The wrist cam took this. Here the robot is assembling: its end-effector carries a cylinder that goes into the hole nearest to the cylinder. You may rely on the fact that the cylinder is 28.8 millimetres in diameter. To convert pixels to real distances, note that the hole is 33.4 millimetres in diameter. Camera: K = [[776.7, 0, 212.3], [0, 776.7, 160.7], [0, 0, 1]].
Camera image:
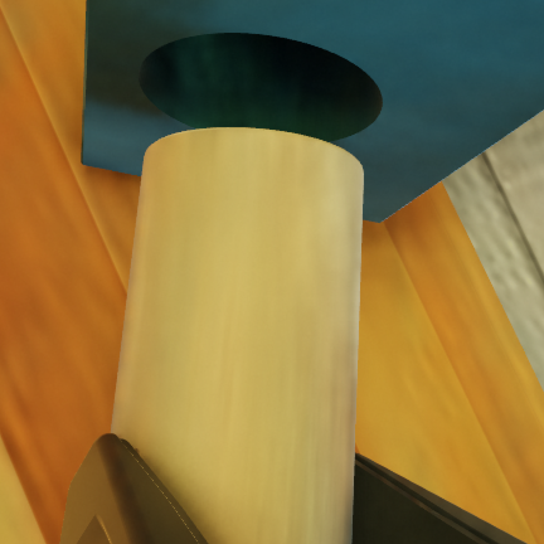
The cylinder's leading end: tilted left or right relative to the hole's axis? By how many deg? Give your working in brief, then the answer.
Leading end at [253, 163]
30 mm back along its center line: [235, 399]
If it were straight, that would be at [221, 396]
The difference has a component of 14.3 px right
At about 8.36 px/mm, that's 14.3 / 8.36 = 1.7 mm
Its back end leans asin(1.7 / 30) = 3° that way, so its leading end points left
Answer: 3° left

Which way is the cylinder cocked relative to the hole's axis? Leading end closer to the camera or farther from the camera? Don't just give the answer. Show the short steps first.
If it were straight, the cylinder would be seen about 69° from end-on
It's seen about 73° from end-on
Its back end leans 73 - 69 = 4° farther from the camera, so its leading end points closer to the camera
Answer: closer

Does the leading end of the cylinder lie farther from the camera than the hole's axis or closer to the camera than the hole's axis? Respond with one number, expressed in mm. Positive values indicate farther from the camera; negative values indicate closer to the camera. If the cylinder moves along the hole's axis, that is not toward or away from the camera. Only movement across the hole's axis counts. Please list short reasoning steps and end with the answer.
Leading end at [253, 163], hole at [258, 96]
Gap along the axis ≈ 9.9 mm
Pushed straight in, it lands at [262, 96]
Its miss has a component of 1.0 px closer to the camera
Scale that way ≈ 3.2 px/mm
Offset = 1.0 / 3.2 = 0.3 mm
Answer: -0.3

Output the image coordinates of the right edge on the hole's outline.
[380, 113]

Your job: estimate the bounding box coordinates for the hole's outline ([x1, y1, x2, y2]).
[138, 33, 382, 145]

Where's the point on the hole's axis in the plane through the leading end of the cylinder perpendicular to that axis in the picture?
[249, 163]
